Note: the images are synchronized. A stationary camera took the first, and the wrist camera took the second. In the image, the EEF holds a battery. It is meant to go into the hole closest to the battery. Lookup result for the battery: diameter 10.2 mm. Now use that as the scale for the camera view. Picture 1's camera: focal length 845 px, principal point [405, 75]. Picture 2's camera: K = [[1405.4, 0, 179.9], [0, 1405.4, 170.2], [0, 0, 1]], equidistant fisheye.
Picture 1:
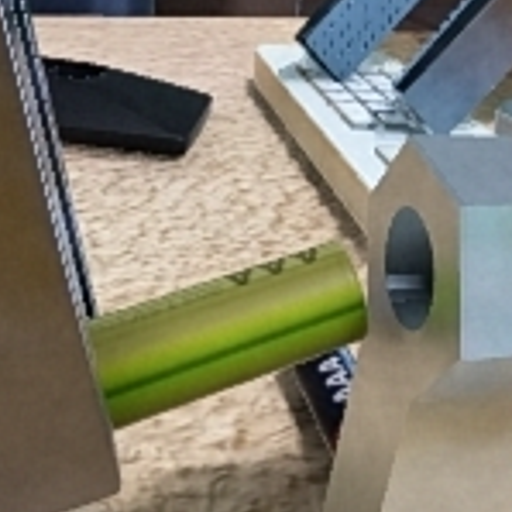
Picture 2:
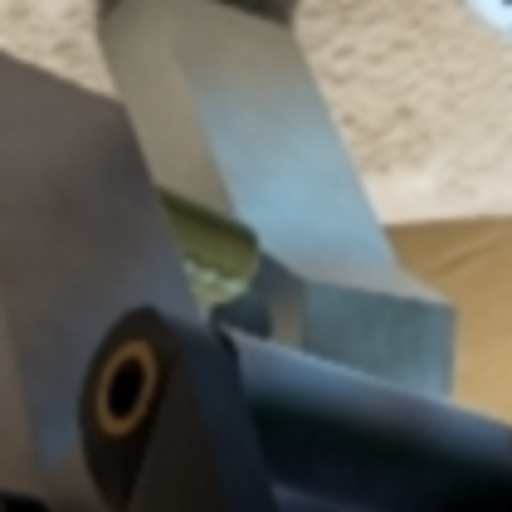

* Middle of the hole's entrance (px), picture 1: [408, 267]
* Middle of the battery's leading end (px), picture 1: [353, 287]
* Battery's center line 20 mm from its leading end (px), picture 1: [154, 356]
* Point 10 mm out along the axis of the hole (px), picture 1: [306, 273]
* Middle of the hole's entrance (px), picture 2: [237, 331]
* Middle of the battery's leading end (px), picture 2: [236, 263]
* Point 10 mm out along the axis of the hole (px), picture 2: [181, 323]
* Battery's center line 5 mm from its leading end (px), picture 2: [205, 250]
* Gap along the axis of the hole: 2.5 mm
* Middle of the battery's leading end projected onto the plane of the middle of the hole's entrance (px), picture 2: [250, 266]
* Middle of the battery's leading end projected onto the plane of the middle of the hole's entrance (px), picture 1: [376, 286]

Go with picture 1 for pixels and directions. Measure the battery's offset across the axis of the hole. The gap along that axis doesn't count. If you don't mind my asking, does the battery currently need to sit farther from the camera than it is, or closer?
closer

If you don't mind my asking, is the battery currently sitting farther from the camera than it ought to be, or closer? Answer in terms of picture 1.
farther

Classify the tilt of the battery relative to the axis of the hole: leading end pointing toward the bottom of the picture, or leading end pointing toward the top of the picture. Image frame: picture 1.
Up

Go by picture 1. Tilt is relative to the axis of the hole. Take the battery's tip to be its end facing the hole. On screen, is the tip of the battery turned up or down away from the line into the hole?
up

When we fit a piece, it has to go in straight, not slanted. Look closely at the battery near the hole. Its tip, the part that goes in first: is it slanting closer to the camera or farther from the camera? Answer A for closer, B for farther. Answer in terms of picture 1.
A

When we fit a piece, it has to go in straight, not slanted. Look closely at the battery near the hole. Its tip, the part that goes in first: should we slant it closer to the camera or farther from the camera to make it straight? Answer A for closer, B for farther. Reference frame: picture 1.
B

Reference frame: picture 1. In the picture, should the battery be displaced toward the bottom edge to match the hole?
No

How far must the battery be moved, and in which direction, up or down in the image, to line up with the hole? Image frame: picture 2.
8.4 mm down

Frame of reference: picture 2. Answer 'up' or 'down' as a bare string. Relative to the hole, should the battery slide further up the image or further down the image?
down
